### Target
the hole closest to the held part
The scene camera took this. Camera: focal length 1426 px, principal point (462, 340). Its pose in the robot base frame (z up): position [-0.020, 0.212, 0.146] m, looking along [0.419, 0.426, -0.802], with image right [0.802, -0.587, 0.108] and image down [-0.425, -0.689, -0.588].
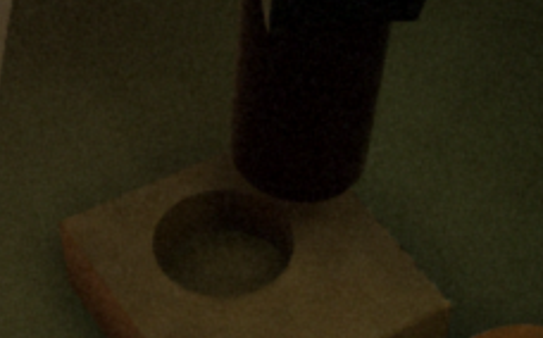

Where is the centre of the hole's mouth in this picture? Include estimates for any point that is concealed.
(223, 241)
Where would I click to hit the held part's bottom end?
(298, 152)
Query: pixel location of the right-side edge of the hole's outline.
(294, 241)
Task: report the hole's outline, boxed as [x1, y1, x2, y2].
[152, 189, 294, 296]
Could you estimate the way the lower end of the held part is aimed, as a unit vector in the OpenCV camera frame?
[-0.18, 0.58, 0.80]
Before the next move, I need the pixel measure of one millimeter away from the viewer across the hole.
3.8
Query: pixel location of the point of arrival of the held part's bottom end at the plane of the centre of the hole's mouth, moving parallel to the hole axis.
(296, 214)
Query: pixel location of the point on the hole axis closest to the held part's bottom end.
(221, 179)
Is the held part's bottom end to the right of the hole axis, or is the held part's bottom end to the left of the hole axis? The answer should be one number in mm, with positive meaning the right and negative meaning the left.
14.9
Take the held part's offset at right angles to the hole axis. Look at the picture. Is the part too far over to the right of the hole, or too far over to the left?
right
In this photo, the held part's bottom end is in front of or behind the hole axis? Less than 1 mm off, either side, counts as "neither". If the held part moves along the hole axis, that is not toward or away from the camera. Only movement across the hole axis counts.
behind
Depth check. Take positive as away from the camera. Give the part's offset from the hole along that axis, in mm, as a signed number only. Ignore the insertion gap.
+7.5
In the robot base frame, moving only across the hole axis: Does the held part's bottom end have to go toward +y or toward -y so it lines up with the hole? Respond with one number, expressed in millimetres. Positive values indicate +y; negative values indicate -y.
1.3
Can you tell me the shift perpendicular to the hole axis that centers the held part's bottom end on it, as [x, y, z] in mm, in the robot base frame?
[-16.6, 1.3, 0.0]
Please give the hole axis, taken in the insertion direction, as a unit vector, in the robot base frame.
[0.00, 0.00, -1.00]
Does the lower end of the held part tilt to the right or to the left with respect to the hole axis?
left
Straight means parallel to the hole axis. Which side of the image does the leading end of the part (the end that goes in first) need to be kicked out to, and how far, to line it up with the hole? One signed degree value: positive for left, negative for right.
-4.1°
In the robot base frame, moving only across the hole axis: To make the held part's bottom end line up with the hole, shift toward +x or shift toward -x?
-x
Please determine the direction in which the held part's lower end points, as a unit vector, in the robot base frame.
[-0.06, 0.05, -1.00]
